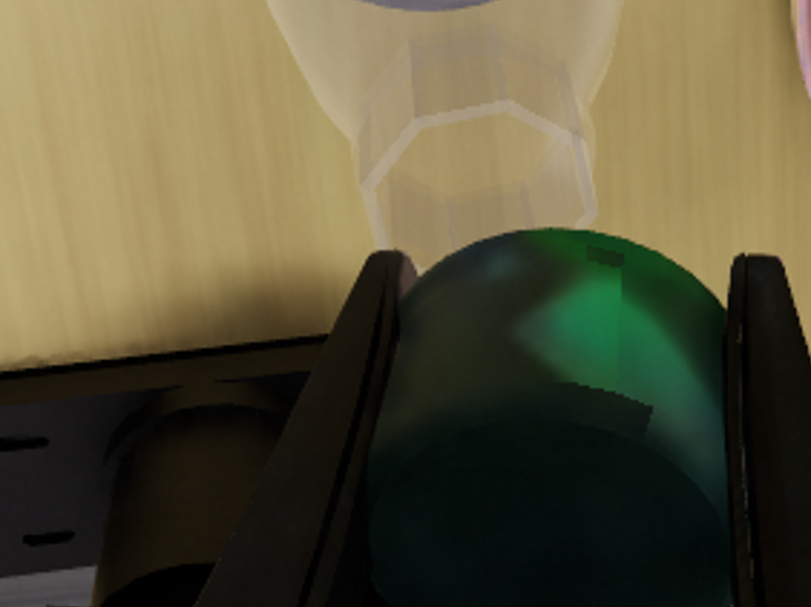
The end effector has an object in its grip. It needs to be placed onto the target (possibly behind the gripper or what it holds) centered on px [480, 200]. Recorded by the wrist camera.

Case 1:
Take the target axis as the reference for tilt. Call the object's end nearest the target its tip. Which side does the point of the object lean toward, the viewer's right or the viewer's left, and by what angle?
The viewer's right, 10.9°

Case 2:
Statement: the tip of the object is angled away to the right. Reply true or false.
true

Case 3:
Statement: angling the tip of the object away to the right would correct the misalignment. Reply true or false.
false

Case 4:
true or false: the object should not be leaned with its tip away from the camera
true

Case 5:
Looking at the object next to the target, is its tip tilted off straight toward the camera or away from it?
Its tip is tilted off away from the camera.

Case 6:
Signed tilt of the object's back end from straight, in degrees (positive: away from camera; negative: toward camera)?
-3.9°

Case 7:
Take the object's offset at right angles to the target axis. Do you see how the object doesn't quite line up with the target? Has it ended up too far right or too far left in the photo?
It's ended up too far right.

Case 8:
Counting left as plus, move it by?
5.1 mm

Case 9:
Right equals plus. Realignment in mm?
-5.1 mm
